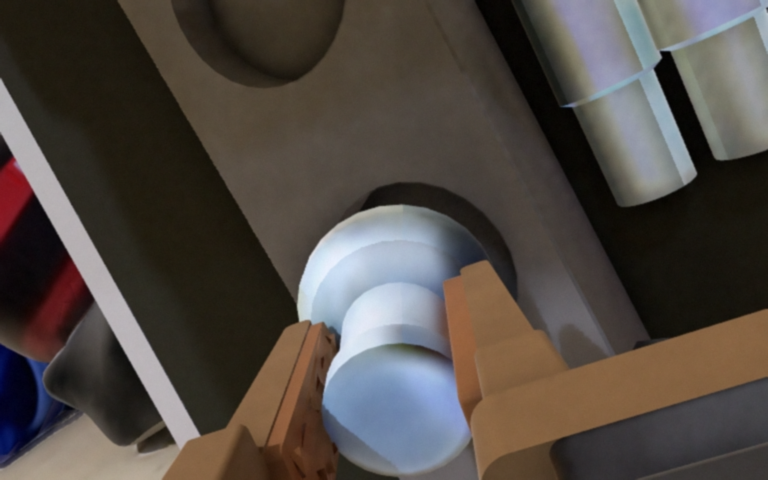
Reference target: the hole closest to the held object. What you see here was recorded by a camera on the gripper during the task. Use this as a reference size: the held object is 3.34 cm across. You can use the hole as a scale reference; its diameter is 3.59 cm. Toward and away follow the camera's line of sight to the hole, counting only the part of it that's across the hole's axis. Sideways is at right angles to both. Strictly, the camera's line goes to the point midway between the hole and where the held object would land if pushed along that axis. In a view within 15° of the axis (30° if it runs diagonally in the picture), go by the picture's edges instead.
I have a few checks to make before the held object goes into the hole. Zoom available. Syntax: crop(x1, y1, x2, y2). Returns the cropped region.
crop(120, 70, 530, 480)
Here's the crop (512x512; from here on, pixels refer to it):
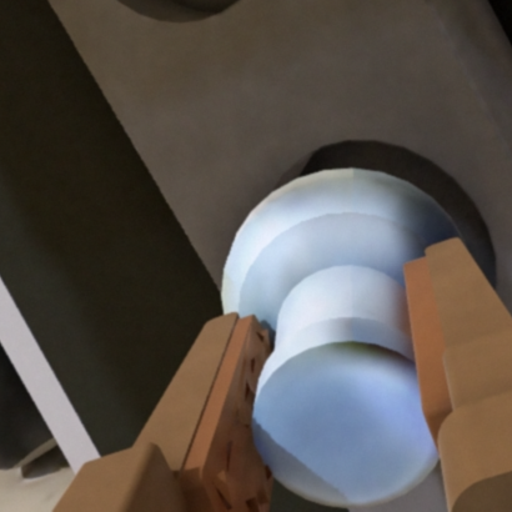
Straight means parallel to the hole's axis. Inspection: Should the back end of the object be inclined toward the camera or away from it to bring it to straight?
The back end should be inclined 14.7° away from the camera.
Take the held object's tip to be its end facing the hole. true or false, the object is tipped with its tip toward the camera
false
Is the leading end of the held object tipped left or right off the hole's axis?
Left
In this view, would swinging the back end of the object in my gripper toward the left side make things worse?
No
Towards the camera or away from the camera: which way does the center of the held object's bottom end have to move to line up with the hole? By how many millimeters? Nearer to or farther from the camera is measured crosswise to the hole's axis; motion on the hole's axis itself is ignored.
Towards, 1 mm
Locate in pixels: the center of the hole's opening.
[372, 260]
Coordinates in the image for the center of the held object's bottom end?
[348, 286]
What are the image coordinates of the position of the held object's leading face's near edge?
[422, 190]
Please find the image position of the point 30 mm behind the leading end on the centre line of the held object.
[349, 410]
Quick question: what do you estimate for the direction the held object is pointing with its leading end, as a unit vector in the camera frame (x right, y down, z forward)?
[0.02, -0.34, 0.94]
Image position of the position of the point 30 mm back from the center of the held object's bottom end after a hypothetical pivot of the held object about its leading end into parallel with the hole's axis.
[242, 403]
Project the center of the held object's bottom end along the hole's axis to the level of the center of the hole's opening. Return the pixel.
[370, 262]
